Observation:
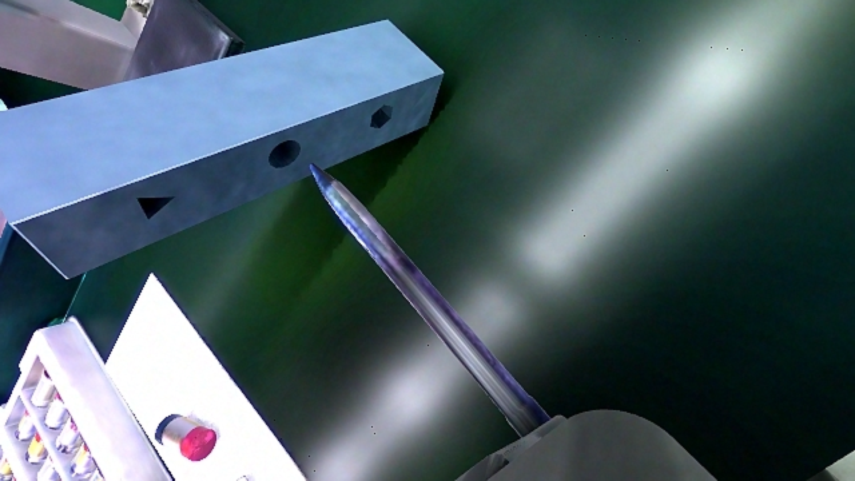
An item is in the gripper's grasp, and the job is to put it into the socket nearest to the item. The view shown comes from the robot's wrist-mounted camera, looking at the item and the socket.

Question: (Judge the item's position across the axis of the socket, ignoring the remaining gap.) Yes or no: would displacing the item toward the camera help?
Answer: Yes
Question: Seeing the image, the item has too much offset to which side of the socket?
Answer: The right
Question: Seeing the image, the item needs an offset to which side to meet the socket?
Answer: The left
